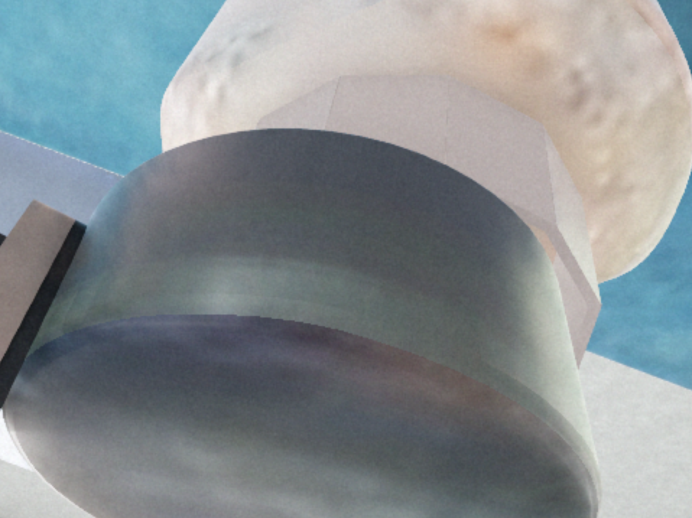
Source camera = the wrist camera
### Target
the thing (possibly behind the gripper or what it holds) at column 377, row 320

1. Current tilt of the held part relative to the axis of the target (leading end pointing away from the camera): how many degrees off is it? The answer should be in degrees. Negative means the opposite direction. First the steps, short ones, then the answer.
If it were straight, the held part would be seen about 51° from end-on
It's seen about 53° from end-on
Its back end leans 53 - 51 = 2° away from the camera, so its leading end points toward the camera
=> -2
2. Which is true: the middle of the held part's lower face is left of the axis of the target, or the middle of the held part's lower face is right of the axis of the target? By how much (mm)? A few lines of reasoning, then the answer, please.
Leading end at (304, 318), target at (377, 320)
Gap along the axis ≈ 6.0 mm
Pushed straight on, it lands at (312, 284)
Its miss has a component of 69.9 px left
Scale that way ≈ 7.28 px/mm
Offset = 69.9 / 7.28 = 9.6 mm
=> 9.6 mm left
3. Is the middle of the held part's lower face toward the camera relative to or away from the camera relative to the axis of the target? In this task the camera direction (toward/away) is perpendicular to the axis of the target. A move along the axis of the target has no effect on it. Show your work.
Leading end at (304, 318), target at (377, 320)
Gap along the axis ≈ 6.0 mm
Pushed straight on, it lands at (312, 284)
Its miss has a component of 22.2 px toward the camera
Scale that way ≈ 4.67 px/mm
Offset = 22.2 / 4.67 = 4.8 mm
=> toward
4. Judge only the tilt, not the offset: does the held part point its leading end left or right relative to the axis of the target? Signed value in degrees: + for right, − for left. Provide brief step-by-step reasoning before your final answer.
Leading end at (304, 318)
20 mm back along its center line: (282, 460)
If it were straight, that would be at (271, 456)
The difference has a component of 11.7 px right
At about 9.12 px/mm, that's 11.7 / 9.12 = 1.3 mm
Its back end leans asin(1.3 / 20) = 4° that way, so its leading end points left
=> -4
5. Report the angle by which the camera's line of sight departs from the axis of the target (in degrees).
50
